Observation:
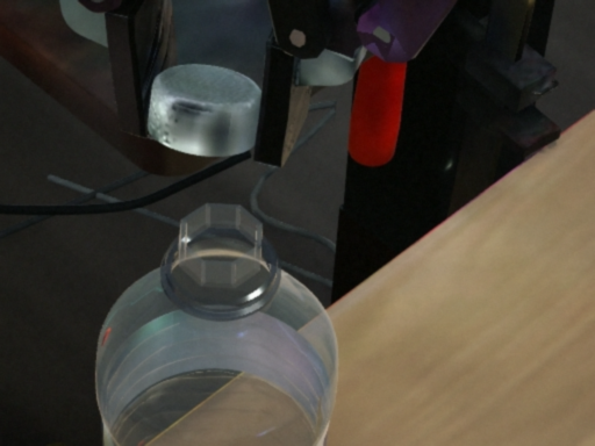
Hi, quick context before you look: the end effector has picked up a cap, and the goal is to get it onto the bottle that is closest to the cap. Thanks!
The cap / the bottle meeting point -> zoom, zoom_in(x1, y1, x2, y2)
zoom_in(30, 30, 330, 330)
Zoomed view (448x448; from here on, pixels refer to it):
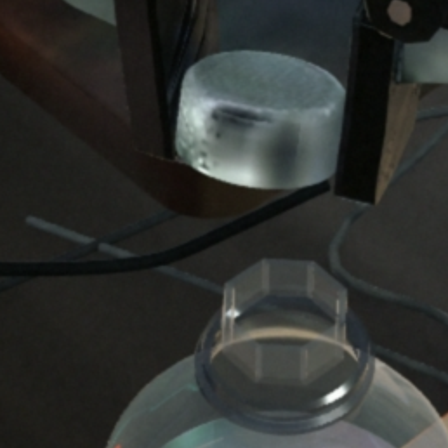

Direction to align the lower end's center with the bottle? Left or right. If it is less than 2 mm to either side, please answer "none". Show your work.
Lower end at (257, 150), bottle at (284, 304)
Gap along the axis ≈ 31.5 mm
Pushed straight on, it lands at (257, 286)
Its miss has a component of 27.0 px left
Scale that way ≈ 6.14 px/mm
Offset = 27.0 / 6.14 = 4.4 mm
Answer: right

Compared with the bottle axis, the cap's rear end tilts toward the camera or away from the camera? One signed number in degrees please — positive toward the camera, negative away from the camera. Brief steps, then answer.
Lower end at (257, 150)
10 mm back along its center line: (265, 91)
If it were straight, that would be at (257, 104)
The difference has a component of 16.0 px away from the camera
At about 4.59 px/mm, that's 16.0 / 4.59 = 3.5 mm
Its rear end leans asin(3.5 / 10) = 20° that way, so its lower end points toward the camera
Answer: -20

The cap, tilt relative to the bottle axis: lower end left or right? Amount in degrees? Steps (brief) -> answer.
Lower end at (257, 150)
10 mm back along its center line: (265, 91)
If it were straight, that would be at (257, 104)
The difference has a component of 7.9 px right
At about 6.59 px/mm, that's 7.9 / 6.59 = 1.2 mm
Its rear end leans asin(1.2 / 10) = 7° that way, so its lower end points left
Answer: left, 7 degrees

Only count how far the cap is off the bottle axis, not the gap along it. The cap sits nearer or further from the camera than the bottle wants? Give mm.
Further, 4.0 mm.
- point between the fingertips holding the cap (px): (278, 142)
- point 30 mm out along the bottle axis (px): (285, 176)
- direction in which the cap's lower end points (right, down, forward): [-0.14, 0.88, 0.46]
